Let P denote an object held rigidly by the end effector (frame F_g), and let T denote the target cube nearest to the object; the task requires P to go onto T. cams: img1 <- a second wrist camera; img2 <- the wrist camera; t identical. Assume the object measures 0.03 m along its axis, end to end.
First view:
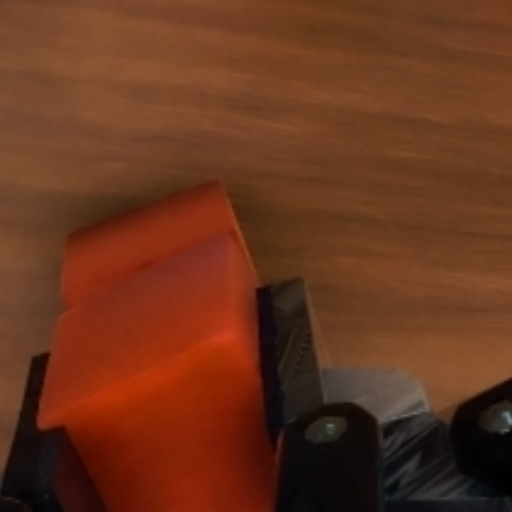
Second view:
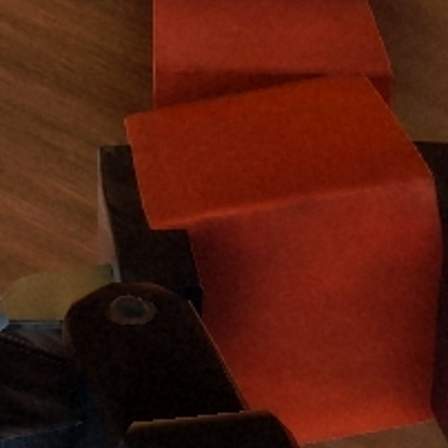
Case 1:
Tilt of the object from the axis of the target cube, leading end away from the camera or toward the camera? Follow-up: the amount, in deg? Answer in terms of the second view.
3 degrees away
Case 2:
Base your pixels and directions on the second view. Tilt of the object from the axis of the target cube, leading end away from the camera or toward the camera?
Away
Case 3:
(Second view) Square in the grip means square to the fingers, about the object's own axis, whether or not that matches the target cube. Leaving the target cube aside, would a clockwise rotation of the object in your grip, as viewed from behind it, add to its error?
No
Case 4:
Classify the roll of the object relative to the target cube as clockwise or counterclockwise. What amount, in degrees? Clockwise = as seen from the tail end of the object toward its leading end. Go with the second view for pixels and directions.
10 degrees counterclockwise
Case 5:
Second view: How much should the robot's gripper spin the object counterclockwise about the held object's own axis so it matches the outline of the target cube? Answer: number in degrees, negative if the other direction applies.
-10
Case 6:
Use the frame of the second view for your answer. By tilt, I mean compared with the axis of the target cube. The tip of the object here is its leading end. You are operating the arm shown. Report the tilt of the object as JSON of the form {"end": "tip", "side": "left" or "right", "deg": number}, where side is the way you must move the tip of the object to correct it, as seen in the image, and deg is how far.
{"end": "tip", "side": "right", "deg": 7}
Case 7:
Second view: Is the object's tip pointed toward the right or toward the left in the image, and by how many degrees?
Toward the left, 7°
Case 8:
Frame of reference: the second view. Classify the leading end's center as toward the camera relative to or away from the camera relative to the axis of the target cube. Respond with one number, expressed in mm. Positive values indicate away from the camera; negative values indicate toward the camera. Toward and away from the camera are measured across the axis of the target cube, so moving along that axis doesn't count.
+0.8
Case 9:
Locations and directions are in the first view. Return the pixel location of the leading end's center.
(189, 344)
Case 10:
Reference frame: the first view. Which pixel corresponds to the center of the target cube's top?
(182, 344)
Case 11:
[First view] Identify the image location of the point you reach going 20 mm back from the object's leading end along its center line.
(189, 416)
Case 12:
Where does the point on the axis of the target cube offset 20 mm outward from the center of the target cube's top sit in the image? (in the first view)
(192, 403)
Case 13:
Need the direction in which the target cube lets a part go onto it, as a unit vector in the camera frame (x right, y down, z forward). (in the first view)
[-0.15, -0.45, 0.88]
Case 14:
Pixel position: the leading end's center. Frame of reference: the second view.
(259, 197)
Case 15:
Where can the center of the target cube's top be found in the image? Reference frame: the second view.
(268, 179)
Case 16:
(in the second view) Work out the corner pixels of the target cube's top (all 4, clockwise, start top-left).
(152, 68), (395, 71), (378, 284), (150, 278)
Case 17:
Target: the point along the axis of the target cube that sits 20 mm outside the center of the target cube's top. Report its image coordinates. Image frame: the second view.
(280, 264)
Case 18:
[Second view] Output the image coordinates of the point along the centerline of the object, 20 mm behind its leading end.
(290, 274)
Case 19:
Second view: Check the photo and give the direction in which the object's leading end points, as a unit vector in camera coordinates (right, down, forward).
[-0.02, -0.31, 0.95]
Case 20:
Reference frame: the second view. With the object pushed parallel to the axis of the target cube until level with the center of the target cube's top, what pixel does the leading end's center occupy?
(257, 186)
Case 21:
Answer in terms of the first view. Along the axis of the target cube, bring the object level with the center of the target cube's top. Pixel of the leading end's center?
(187, 336)
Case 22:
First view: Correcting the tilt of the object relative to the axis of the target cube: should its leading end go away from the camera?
Yes
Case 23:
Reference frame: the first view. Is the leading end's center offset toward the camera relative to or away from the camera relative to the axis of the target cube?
Toward
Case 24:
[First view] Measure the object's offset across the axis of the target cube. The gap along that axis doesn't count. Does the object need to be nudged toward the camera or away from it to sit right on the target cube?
Away from it
